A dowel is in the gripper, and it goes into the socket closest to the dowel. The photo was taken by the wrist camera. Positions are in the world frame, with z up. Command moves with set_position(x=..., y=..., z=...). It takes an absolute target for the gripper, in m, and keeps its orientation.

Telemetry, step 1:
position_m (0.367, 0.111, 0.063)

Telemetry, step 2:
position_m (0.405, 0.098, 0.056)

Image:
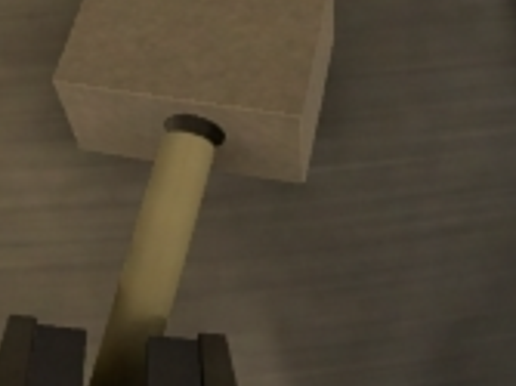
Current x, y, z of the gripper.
(0.405, 0.098, 0.056)
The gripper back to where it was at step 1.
set_position(x=0.367, y=0.111, z=0.063)
